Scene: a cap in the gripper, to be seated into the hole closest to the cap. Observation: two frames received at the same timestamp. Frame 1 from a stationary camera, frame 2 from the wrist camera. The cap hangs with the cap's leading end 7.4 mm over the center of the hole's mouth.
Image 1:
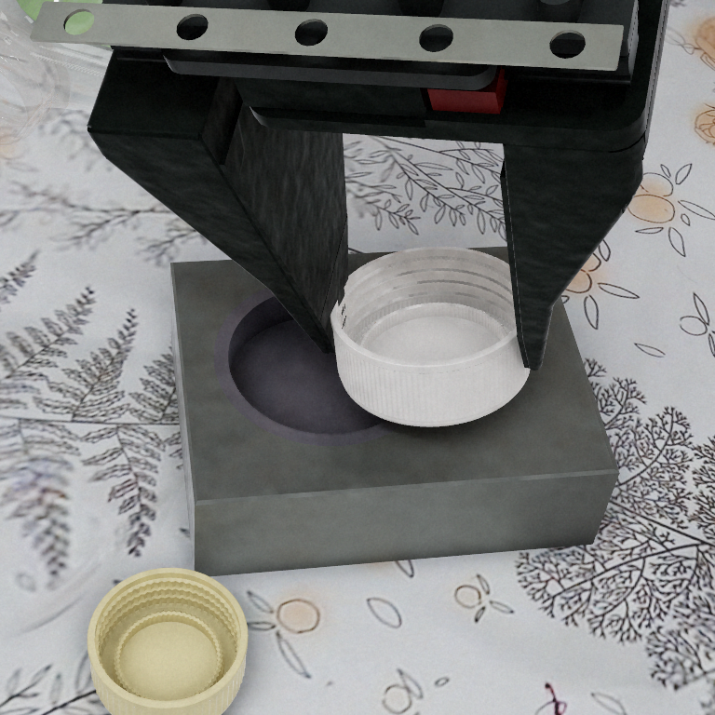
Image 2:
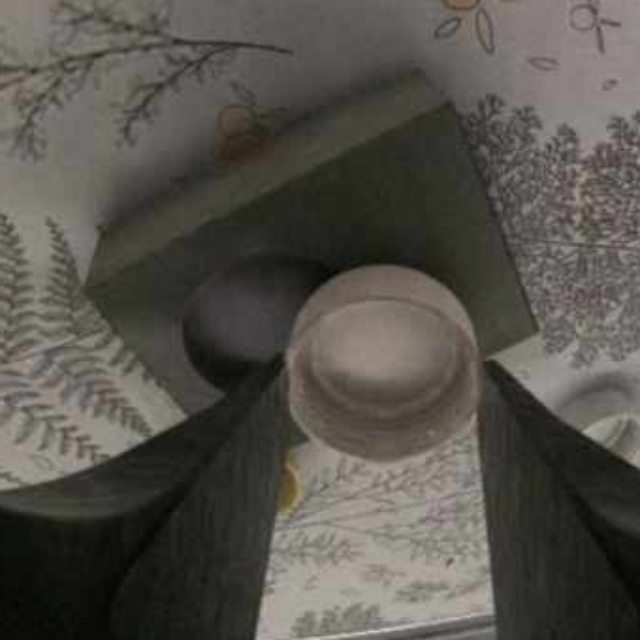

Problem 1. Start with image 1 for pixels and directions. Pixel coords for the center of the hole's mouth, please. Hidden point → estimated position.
(325,357)
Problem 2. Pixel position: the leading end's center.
(435,367)
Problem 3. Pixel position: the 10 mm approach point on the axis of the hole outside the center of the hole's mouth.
(328,326)
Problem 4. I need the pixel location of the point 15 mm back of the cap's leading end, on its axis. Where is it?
(431,308)
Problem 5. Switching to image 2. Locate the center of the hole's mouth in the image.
(273,333)
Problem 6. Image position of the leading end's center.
(383,345)
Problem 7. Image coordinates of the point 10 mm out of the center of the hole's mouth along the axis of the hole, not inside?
(277,361)
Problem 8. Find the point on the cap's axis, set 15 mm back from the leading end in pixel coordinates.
(382,382)
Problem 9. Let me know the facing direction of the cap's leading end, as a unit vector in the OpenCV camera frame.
[0.04, -0.45, 0.89]
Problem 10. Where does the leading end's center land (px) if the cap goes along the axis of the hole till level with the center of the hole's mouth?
(376,326)
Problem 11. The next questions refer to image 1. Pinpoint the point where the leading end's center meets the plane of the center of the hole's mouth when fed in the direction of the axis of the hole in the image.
(430,390)
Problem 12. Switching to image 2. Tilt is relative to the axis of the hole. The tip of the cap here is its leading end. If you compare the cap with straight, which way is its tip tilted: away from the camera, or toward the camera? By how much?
Away from the camera, 9.9 degrees
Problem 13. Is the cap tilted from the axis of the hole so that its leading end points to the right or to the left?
right
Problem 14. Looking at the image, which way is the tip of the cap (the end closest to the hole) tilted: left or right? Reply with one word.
right
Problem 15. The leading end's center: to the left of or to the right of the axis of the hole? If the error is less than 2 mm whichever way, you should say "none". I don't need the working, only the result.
right
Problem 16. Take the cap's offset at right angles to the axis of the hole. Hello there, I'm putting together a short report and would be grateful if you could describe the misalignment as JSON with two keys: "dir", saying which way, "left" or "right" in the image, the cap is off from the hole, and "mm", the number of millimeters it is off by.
{"dir": "right", "mm": 23.1}
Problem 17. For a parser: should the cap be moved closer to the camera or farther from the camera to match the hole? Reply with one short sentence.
It should be moved closer to the camera.
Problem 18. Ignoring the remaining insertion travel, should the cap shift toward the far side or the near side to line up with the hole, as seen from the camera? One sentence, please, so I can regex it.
It should shift toward the near side.
